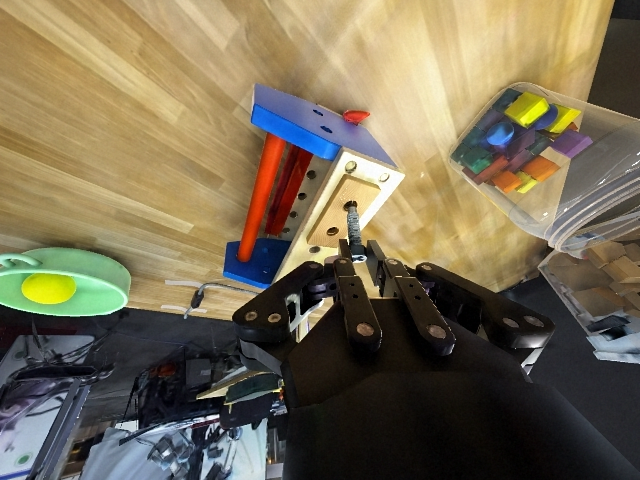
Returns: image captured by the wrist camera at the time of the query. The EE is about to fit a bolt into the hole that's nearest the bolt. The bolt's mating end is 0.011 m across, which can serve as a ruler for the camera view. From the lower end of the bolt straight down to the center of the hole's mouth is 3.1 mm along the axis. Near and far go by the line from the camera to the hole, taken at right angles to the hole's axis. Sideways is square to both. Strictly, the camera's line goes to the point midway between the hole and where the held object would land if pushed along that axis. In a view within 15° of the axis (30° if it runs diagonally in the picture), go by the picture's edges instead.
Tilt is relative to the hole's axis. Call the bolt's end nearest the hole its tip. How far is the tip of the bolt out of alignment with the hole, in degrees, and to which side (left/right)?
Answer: 16 degrees, right
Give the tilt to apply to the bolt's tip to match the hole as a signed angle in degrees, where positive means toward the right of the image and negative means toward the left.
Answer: -16°
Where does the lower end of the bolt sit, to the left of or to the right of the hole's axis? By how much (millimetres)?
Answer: 0.5 mm right
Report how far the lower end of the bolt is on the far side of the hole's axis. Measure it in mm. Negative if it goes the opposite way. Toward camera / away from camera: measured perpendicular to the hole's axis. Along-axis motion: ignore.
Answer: 0.4
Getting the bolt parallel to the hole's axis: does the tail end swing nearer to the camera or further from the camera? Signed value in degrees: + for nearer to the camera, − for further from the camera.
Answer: 9
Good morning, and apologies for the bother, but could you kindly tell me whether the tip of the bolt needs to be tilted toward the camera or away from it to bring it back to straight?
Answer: Away
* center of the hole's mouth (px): (350, 206)
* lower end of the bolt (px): (352, 208)
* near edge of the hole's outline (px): (348, 201)
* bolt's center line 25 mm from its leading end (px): (354, 231)
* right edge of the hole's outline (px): (357, 203)
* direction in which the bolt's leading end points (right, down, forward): [-0.01, -0.91, 0.42]
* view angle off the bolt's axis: 57°
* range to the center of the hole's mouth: 19.9 cm
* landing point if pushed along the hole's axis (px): (351, 206)
